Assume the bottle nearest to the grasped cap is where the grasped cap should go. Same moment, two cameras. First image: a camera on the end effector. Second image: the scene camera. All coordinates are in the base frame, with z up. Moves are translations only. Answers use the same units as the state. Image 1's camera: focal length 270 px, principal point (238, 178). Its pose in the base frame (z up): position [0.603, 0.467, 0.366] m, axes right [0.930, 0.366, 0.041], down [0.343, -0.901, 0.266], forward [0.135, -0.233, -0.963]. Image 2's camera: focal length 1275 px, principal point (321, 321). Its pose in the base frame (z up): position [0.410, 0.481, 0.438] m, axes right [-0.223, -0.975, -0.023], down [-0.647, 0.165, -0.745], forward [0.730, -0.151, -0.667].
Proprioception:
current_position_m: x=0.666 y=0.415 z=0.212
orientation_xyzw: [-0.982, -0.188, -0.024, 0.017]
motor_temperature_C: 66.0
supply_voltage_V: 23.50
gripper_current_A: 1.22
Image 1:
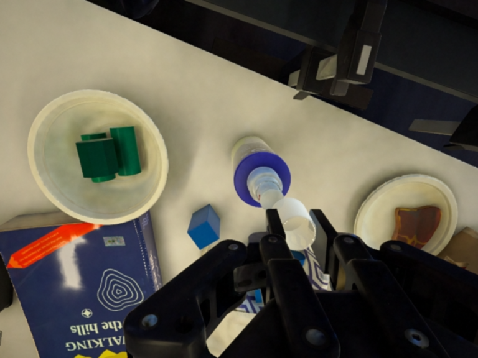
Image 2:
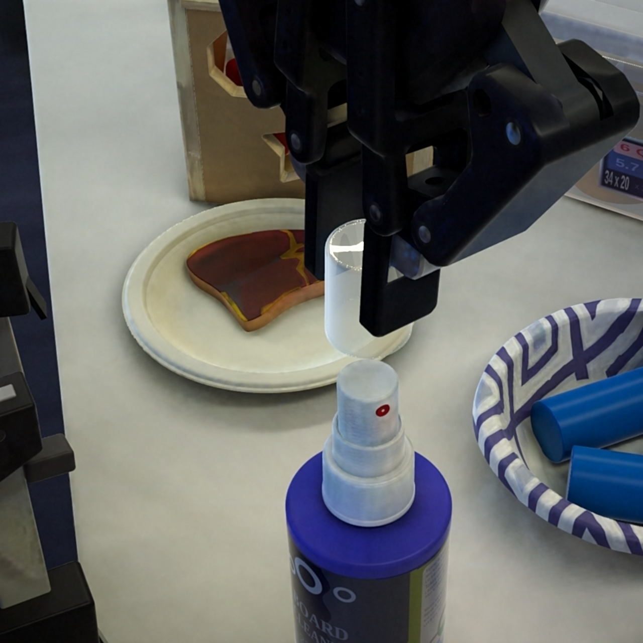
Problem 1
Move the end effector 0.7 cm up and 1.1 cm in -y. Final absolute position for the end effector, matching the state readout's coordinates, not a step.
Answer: x=0.666 y=0.404 z=0.219
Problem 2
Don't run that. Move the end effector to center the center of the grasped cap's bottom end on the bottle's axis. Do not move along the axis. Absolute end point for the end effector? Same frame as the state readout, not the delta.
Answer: x=0.654 y=0.418 z=0.212
